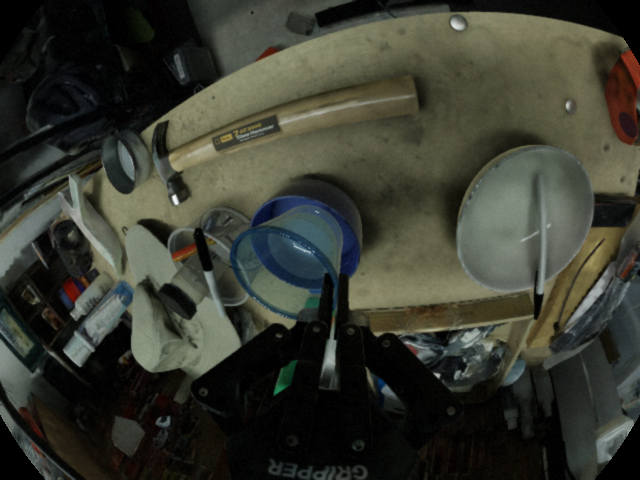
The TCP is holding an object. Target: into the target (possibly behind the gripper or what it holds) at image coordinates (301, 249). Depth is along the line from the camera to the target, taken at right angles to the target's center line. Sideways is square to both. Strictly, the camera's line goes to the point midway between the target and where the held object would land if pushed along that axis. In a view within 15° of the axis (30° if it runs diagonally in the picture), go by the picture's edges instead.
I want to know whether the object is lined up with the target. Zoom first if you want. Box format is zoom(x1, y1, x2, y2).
zoom(190, 70, 480, 360)
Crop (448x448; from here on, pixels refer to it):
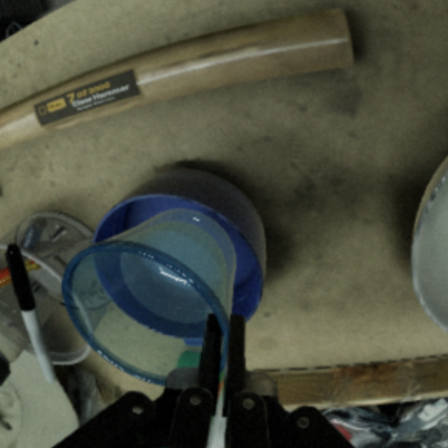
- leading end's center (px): (190, 250)
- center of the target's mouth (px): (172, 276)
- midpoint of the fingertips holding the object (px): (225, 328)
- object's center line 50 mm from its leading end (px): (150, 309)
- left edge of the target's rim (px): (95, 238)
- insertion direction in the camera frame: [0.25, -0.57, 0.78]
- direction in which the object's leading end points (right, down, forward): [0.34, -0.55, 0.77]
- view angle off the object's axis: 39°
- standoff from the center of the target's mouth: 3.8 mm
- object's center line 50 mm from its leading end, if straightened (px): (160, 312)
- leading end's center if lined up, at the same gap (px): (170, 280)
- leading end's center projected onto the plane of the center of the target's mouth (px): (192, 246)
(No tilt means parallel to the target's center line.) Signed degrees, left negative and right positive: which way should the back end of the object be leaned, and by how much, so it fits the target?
+5°
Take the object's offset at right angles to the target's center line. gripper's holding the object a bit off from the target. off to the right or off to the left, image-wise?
to the right
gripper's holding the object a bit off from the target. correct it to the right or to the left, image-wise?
to the left
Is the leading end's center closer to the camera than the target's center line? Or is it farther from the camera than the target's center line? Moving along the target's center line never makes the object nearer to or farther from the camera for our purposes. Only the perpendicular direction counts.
closer
